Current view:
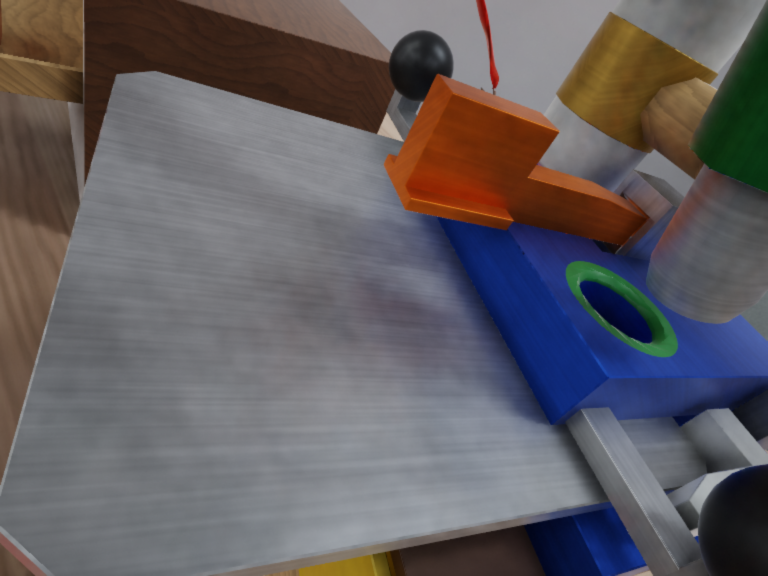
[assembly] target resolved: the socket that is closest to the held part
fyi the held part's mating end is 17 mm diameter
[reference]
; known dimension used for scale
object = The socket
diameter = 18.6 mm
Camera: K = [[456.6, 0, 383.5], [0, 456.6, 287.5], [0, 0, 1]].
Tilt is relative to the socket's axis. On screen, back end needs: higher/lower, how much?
Lower, 13°
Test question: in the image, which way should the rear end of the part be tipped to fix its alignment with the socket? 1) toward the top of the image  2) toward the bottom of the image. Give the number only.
2
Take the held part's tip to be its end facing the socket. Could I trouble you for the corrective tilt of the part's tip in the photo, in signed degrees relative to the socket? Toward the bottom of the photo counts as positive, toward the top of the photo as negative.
-13°
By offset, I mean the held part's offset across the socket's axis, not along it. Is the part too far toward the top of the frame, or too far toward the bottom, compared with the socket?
Too far toward the bottom
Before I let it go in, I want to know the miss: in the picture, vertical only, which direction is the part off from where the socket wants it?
Down
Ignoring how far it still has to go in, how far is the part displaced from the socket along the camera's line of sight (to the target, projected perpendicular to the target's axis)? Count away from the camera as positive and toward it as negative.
-8 mm
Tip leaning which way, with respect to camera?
Away from the camera.
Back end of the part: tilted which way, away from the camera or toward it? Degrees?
Toward the camera, 10°
